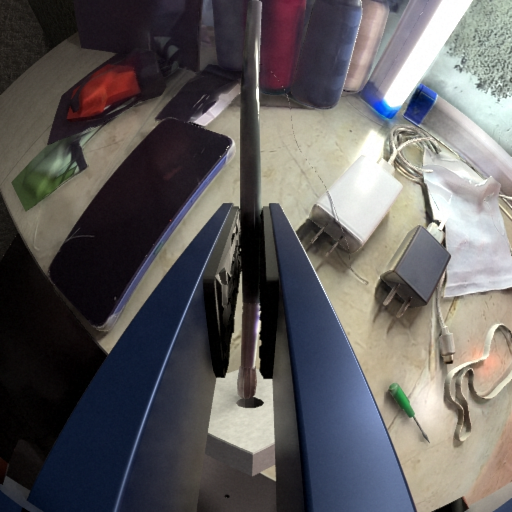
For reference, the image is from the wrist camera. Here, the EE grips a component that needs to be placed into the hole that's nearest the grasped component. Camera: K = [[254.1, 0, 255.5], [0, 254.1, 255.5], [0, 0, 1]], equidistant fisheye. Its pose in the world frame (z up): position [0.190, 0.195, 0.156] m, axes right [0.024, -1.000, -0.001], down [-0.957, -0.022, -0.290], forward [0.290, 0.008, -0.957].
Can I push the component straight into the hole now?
No. Tilt the component's tail end 3° towards the camera, pivoting on its leading end. Move the component 1.5 mm right and 2.1 mm towards the camera. Then slide it straight in.
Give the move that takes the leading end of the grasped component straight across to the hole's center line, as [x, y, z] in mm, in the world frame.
[-1.0, -1.6, 1.8]
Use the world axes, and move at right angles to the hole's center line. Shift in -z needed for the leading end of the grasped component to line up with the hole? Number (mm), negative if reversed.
-1.8
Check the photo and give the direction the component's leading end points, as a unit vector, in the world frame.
[-0.90, 0.00, -0.43]
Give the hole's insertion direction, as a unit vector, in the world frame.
[-0.87, 0.00, -0.49]
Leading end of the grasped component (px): (246, 397)
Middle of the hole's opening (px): (250, 402)
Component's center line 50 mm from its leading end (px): (247, 287)
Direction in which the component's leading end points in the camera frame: [-0.02, 0.99, 0.15]
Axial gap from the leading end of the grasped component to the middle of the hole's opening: 1.0 mm
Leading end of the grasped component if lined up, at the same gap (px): (250, 400)
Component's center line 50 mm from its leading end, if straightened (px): (247, 290)
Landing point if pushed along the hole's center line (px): (246, 399)
